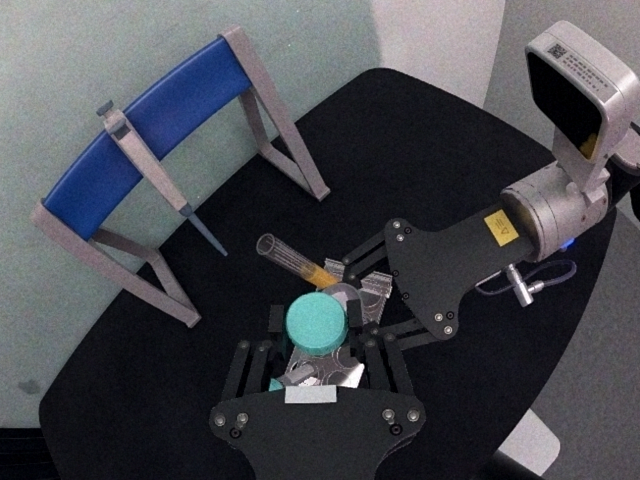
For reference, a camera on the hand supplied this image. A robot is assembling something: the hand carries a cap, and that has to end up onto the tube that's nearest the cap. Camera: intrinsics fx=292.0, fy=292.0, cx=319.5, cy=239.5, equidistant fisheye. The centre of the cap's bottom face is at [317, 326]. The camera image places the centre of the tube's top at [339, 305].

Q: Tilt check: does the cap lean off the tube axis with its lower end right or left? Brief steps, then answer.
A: Lower end at [317, 326]
10 mm back along its center line: [316, 321]
If it were straight, that would be at [314, 323]
The difference has a component of 2.0 px right
At about 1.81 px/mm, that's 2.0 / 1.81 = 1.1 mm
Its upper end leans asin(1.1 / 10) = 6° that way, so its lower end points left
So: left

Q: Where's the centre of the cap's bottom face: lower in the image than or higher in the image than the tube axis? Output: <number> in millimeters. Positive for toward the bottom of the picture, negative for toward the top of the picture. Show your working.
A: Lower end at [317, 326], tube at [339, 305]
Gap along the axis ≈ 6.0 mm
Pushed straight on, it lands at [319, 327]
Its miss has a component of 21.8 px toward the bottom of the picture
Scale that way ≈ 1.64 px/mm
Offset = 21.8 / 1.64 = 13.3 mm
So: 13.3

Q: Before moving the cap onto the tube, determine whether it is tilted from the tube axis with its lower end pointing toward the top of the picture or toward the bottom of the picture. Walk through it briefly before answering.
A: Lower end at [317, 326]
10 mm back along its center line: [316, 321]
If it were straight, that would be at [314, 323]
The difference has a component of 2.0 px toward the top of the picture
At about 1.8 px/mm, that's 2.0 / 1.8 = 1.1 mm
Its upper end leans asin(1.1 / 10) = 6° that way, so its lower end points toward the bottom of the picture
So: down
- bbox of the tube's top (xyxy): [316, 283, 362, 328]
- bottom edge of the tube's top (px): [339, 328]
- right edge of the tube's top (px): [363, 303]
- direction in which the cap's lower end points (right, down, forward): [0.08, 0.52, 0.85]
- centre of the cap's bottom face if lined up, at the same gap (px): [338, 303]
